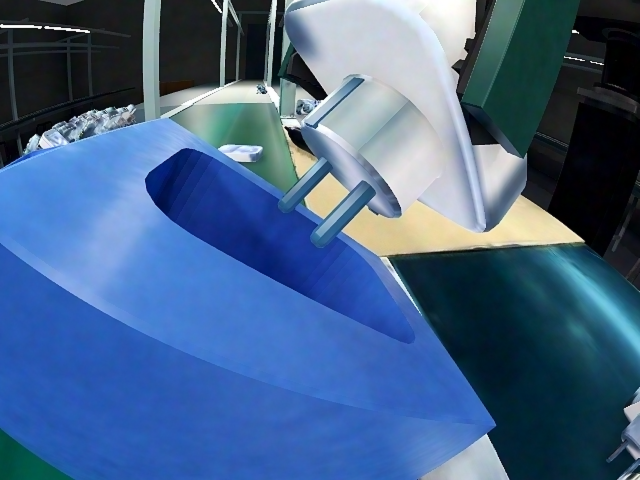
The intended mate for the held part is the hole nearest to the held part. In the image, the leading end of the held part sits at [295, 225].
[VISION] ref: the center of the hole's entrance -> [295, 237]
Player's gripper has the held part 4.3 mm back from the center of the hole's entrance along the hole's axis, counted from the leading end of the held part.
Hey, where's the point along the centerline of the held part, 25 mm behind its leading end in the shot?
[361, 158]
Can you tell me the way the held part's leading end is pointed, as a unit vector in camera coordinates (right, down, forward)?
[-0.69, 0.72, 0.01]
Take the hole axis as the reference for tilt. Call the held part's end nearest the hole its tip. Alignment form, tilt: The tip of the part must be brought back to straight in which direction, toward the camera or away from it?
The tip must be brought back 13° away from the camera.
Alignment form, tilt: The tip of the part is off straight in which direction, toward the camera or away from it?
The tip is off straight by 13° toward the camera.
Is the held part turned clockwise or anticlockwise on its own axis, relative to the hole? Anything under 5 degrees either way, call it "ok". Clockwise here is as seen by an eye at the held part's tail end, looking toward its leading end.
anticlockwise
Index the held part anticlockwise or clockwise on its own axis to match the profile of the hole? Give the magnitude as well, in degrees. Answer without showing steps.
19 degrees clockwise
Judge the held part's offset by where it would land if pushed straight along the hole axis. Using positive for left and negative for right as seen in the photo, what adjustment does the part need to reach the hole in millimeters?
-2 mm
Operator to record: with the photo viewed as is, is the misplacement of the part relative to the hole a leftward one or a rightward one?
Leftward
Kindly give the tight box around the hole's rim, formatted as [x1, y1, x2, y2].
[122, 142, 429, 354]
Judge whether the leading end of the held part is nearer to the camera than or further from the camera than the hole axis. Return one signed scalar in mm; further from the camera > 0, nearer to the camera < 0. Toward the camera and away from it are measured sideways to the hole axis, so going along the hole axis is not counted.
-6
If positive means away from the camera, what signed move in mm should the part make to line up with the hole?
+6 mm
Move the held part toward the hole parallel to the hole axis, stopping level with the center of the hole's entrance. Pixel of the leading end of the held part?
[286, 238]
